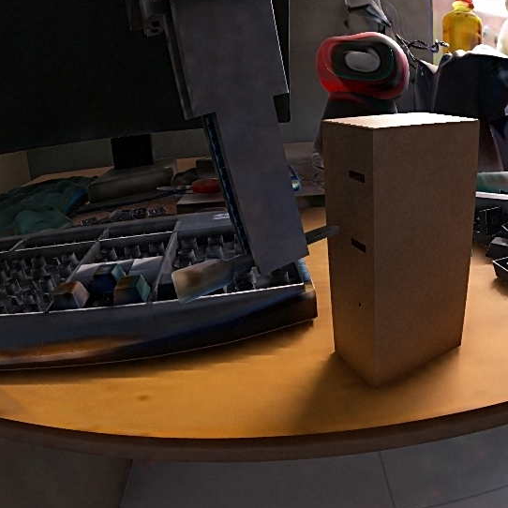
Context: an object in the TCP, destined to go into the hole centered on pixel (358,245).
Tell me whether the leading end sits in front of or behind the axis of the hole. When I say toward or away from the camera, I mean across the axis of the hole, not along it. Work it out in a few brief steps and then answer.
Leading end at (336, 227), hole at (358, 245)
Gap along the axis ≈ 4.0 mm
Pushed straight in, it lands at (346, 225)
Its miss has a component of 6.4 px away from the viewer
Scale that way ≈ 1.38 px/mm
Offset = 6.4 / 1.38 = 4.6 mm
Final answer: behind
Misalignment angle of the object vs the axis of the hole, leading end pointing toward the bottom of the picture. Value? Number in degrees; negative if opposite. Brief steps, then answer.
Leading end at (336, 227)
50 mm back along its center line: (202, 277)
If it were straight, that would be at (198, 261)
The difference has a component of 15.6 px toward the bottom of the picture
At about 3.25 px/mm, that's 15.6 / 3.25 = 4.8 mm
Its back end leans asin(4.8 / 50) = 6° that way, so its leading end points toward the top of the picture
Final answer: -6
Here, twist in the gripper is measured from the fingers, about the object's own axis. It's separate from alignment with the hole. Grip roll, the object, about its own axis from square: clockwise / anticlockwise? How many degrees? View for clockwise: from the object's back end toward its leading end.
1 degree clockwise
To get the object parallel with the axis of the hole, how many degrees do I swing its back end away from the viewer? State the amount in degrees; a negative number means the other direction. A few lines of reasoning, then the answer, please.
If it were straight, the object would be seen about 63° from end-on
It's seen about 64° from end-on
Its back end leans 64 - 63 = 1° away from the viewer, so its leading end points toward the viewer
Final answer: -1
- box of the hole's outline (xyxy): [351, 237, 366, 253]
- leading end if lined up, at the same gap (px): (348, 247)
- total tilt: 6 degrees
